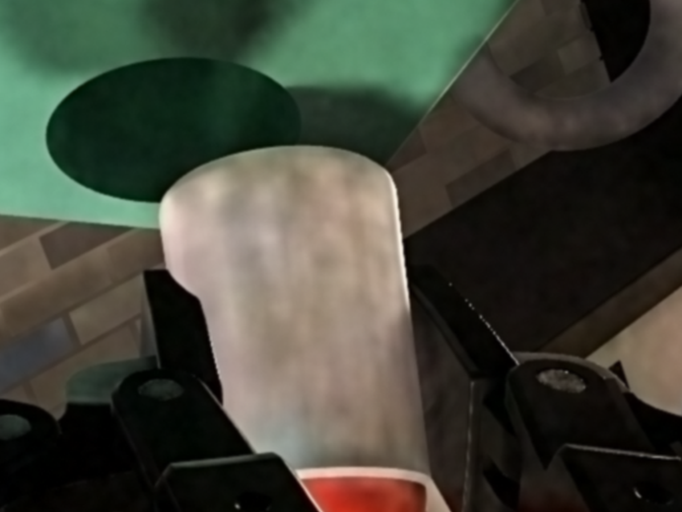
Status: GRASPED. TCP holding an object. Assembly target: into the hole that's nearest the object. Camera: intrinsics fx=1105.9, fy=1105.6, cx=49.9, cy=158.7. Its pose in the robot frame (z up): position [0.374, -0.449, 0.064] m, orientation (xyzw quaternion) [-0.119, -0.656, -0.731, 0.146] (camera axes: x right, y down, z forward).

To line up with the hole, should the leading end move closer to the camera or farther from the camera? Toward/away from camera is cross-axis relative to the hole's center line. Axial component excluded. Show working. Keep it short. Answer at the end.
Leading end at [273, 192], hole at [172, 137]
Gap along the axis ≈ 5.9 mm
Pushed straight in, it lands at [269, 160]
Its miss has a component of 33.3 px farther from the camera
Scale that way ≈ 3.55 px/mm
Offset = 33.3 / 3.55 = 9.4 mm
Answer: Closer
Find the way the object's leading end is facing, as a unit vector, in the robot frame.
[-0.31, 0.53, -0.79]
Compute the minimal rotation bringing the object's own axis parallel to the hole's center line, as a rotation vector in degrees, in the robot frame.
[7, 2, -2]
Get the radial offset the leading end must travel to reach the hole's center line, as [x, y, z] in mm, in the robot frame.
[13.6, -4.2, -9.8]
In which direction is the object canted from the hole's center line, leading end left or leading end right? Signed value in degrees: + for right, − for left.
0
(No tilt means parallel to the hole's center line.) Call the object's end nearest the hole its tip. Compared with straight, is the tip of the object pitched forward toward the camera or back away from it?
The tip is pitched forward toward the camera.
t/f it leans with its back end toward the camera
false
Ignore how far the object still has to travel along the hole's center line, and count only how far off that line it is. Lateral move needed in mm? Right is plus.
-14.5 mm
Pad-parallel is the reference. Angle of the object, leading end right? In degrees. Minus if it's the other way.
0
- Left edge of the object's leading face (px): [159, 203]
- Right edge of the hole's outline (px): [301, 123]
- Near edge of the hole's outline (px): [159, 58]
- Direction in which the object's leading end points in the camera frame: [-0.03, -0.89, 0.45]
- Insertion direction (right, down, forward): [0.00, -0.83, 0.55]
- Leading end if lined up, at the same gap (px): [174, 169]
